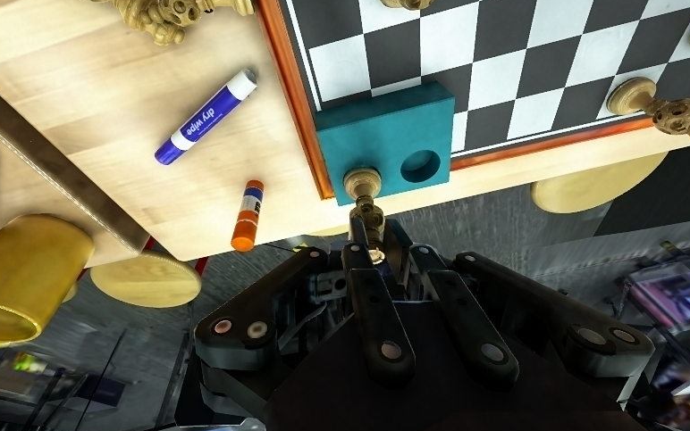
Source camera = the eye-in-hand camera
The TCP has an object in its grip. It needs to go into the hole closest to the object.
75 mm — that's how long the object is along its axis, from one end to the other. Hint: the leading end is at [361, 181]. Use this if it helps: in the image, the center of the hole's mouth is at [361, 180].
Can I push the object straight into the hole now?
Not yet. Tilt the object's rear end 4° to the right, pivoting on its leading end. Move the object 4 mm away from the viewer. Then guide it straight in.
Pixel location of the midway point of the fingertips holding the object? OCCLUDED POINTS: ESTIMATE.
[372, 232]
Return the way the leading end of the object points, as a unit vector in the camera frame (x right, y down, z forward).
[0.00, -0.66, 0.75]
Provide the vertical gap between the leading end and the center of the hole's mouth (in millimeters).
7
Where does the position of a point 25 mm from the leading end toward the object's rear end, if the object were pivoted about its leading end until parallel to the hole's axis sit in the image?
[367, 202]
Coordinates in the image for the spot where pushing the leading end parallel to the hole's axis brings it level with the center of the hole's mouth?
[360, 176]
